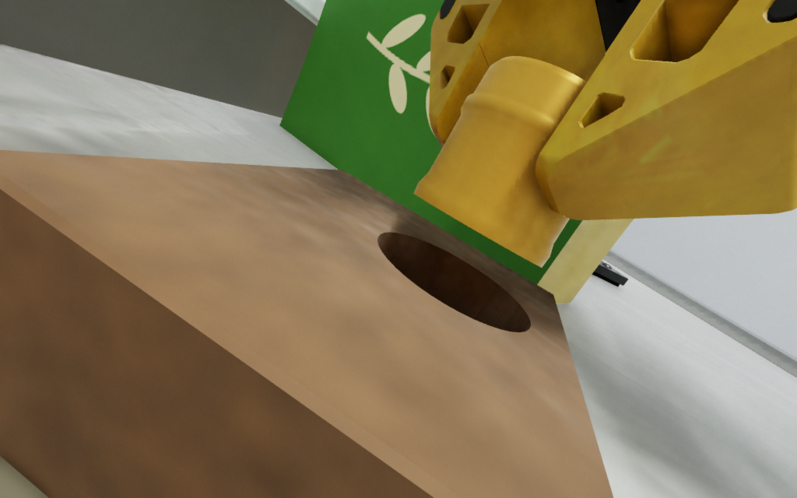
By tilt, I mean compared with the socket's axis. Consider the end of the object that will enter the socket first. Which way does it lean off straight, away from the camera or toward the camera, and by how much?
Toward the camera, 7°
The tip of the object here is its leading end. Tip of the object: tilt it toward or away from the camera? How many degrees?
Away, 7°
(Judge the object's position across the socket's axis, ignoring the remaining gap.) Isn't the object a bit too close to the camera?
No
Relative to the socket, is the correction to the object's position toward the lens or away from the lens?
Toward the lens
